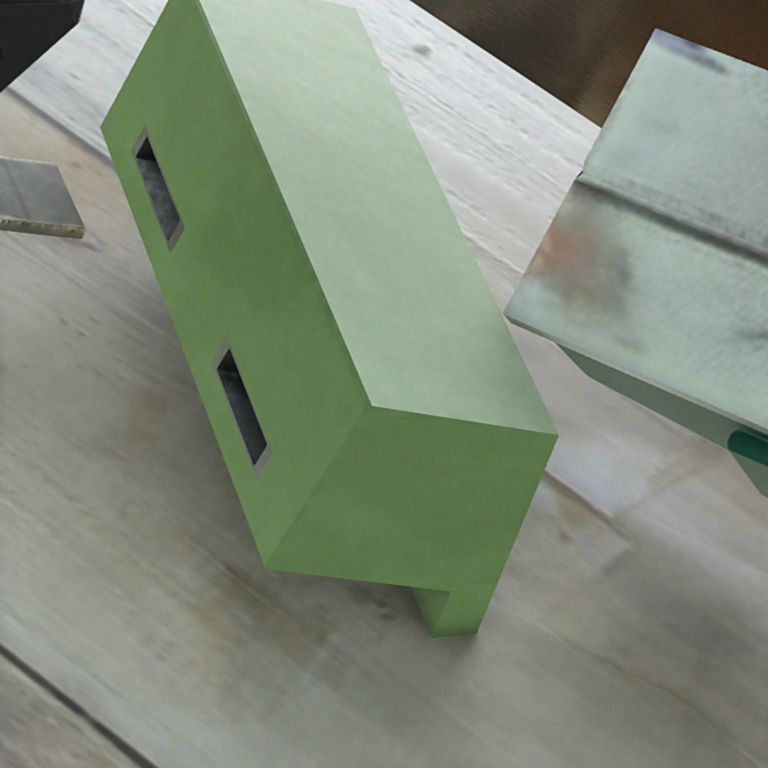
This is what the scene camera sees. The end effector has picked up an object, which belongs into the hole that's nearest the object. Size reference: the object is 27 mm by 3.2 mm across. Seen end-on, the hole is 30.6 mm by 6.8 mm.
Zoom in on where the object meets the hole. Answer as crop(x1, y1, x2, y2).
crop(0, 80, 270, 350)
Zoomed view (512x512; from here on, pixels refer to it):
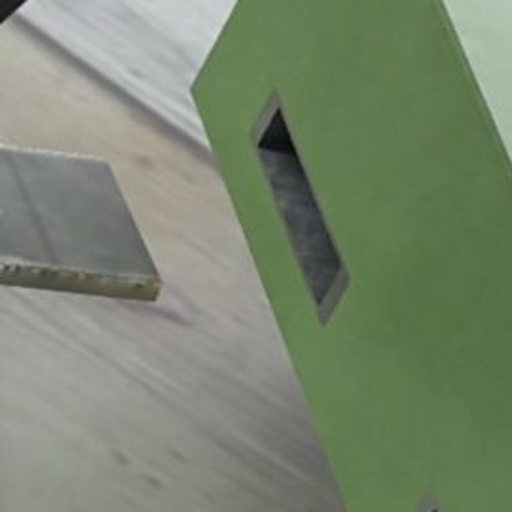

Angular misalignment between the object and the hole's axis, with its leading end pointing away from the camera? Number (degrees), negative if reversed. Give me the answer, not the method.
-3

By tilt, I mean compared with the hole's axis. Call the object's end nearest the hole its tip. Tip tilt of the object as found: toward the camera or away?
As found, the tip is tilted 3° toward the camera.

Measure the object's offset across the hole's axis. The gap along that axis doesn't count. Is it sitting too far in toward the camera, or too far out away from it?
Too far out away from it

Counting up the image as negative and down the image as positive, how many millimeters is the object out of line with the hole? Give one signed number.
+6.7 mm

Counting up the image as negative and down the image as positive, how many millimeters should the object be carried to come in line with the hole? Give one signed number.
-6.7 mm

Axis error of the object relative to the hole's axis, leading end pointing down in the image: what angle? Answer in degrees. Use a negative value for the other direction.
-3

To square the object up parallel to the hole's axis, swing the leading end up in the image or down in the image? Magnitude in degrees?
3° down

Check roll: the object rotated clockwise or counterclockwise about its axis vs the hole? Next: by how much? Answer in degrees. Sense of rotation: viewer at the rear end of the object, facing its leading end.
6° counterclockwise

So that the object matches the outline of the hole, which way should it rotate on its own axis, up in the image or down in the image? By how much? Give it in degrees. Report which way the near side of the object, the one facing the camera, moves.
6° down
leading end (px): [131, 229]
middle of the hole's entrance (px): [298, 205]
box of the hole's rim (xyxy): [256, 105, 341, 308]
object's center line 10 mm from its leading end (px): [56, 220]
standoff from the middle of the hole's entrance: 15.9 mm
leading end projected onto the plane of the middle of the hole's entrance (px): [244, 250]
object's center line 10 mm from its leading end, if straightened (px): [58, 216]
